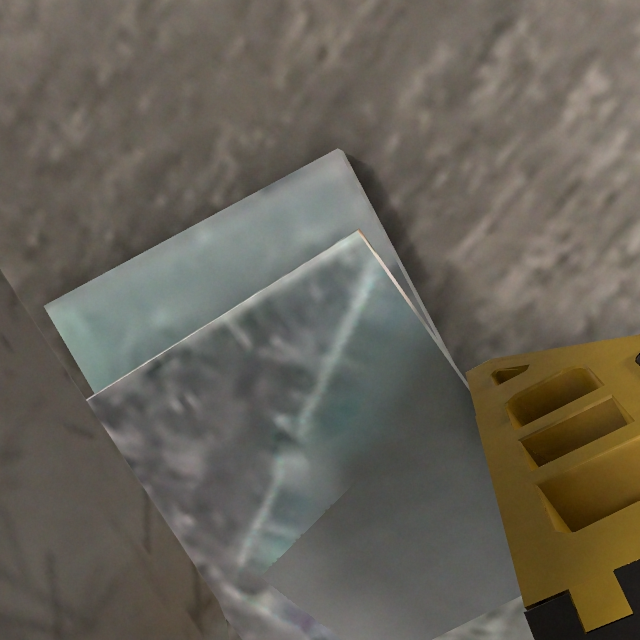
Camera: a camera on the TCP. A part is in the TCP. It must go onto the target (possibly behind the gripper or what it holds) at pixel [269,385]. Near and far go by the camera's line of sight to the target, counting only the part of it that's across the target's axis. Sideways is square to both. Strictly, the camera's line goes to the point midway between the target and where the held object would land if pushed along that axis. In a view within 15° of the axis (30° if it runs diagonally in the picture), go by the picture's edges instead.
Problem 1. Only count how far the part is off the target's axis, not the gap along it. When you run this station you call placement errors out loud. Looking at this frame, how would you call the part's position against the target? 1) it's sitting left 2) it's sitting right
2

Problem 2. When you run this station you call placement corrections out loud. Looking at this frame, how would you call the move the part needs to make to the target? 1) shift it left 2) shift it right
1

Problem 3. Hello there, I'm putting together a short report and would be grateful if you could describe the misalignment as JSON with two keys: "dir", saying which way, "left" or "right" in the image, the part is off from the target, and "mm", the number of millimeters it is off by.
{"dir": "right", "mm": 17.9}

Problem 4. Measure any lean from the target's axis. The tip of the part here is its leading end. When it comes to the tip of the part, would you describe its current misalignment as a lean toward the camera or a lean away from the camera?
Toward

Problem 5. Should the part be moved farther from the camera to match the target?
No

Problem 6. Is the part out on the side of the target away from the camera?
Yes

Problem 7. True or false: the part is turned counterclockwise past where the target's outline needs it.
True

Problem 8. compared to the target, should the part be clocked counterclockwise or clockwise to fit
clockwise
